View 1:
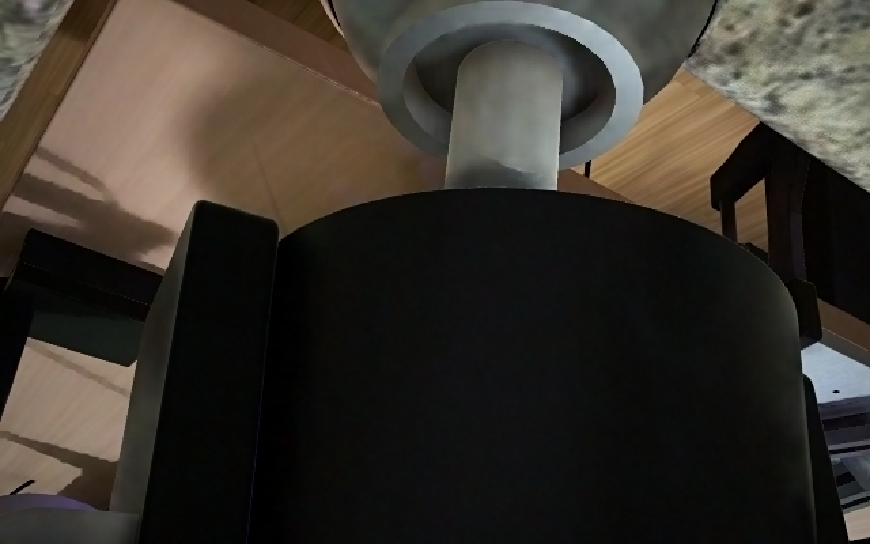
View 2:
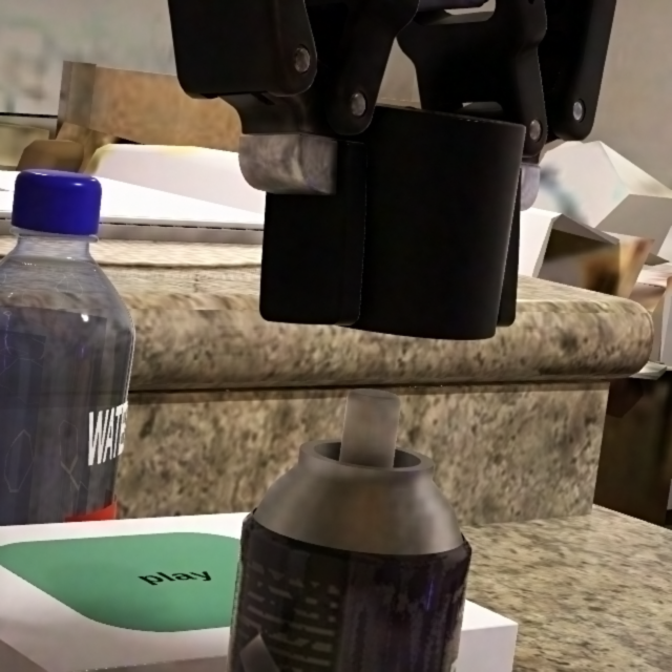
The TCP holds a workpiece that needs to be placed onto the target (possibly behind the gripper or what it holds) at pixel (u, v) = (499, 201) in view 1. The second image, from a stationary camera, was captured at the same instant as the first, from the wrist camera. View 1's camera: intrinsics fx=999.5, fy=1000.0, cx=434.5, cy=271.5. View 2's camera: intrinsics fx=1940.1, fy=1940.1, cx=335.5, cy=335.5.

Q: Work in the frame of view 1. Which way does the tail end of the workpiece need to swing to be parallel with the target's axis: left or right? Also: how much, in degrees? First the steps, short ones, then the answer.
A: Leading end at [515, 333]
10 mm back along its center line: [509, 431]
If it were straight, that would be at [508, 431]
The difference has a component of 1.6 px right
At about 10.96 px/mm, that's 1.6 / 10.96 = 0.1 mm
Its tail end leans asin(0.1 / 10) = 1° that way, so its leading end points left
Answer: Left, 1°

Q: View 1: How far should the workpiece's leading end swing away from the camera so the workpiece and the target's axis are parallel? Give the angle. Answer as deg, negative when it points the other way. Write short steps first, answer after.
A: If it were straight, the workpiece would be seen about 64° from end-on
It's seen about 65° from end-on
Its tail end leans 65 - 64 = 1° away from the camera, so its leading end points towards the camera
Answer: 1

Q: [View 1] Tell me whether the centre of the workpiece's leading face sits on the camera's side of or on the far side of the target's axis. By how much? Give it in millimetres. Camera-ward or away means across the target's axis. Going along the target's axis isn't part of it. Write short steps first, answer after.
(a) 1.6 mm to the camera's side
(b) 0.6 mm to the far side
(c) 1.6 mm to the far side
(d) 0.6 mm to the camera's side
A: View 1: leading end at [515, 333], target at [499, 201]
View 2: leading end at [379, 318], target at [374, 392]
Let g be the gap along the axis, d the offset away from view 1's camera, and s the offset to the right in view 1
s ≈ 2.6 mm
In view 1 it looks 12.5 mm out along the axis: 0.83 g + 0.56 d - 0.01 s = 12.5
In view 2 it looks -1.1 mm across the axis (right is positive): 0.98 d + 0.19 s = -1.1
Solving: g = 16.2 mm, d = -1.6 mm
Answer: a

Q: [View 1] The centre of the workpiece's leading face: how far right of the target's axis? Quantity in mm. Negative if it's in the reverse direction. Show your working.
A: Leading end at [515, 333], target at [499, 201]
Gap along the axis ≈ 16.2 mm
Pushed straight on, it lands at [525, 194]
Its miss has a component of 25.3 px right
Scale that way ≈ 9.53 px/mm
Offset = 25.3 / 9.53 = 2.7 mm
Answer: 2.7
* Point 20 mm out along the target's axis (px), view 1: [484, 374]
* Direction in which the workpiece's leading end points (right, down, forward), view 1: [0.09, -0.87, 0.48]
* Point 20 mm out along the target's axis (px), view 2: [386, 303]
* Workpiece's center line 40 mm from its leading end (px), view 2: [404, 137]
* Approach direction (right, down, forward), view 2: [-0.12, 0.98, 0.14]
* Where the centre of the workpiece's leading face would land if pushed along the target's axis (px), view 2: [370, 390]

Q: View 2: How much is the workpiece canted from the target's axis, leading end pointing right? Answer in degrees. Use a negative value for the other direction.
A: -1

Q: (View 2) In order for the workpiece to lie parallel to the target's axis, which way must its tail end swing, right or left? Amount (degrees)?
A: Left, 1°

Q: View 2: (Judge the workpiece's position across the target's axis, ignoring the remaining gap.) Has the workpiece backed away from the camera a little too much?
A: Yes

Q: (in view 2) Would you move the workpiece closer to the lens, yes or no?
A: Yes
